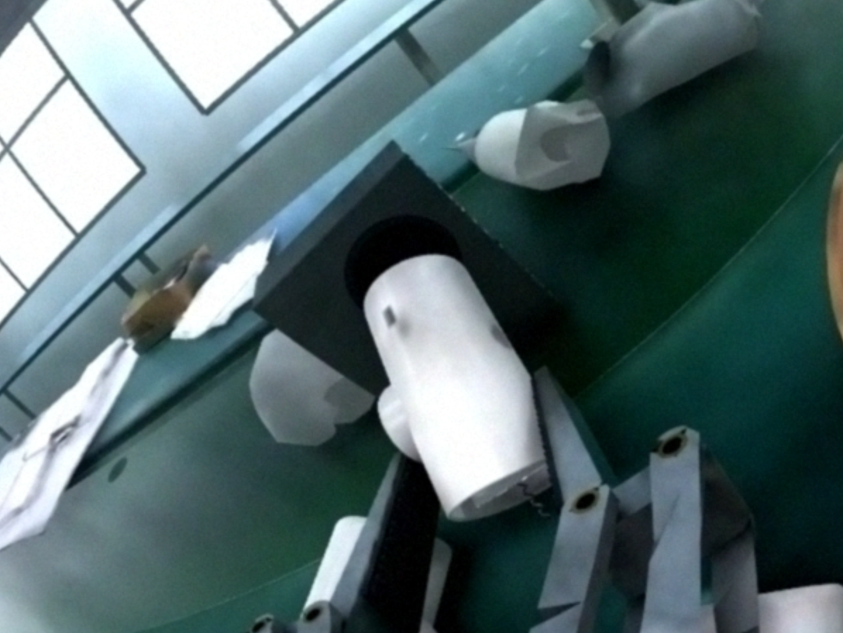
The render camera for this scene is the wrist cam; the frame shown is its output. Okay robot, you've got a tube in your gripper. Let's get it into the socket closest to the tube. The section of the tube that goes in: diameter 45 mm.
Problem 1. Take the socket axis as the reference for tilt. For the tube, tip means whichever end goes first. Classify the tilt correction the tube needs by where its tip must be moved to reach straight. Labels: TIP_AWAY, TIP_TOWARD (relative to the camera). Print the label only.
TIP_AWAY
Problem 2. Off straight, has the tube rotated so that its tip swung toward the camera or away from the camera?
Toward the camera
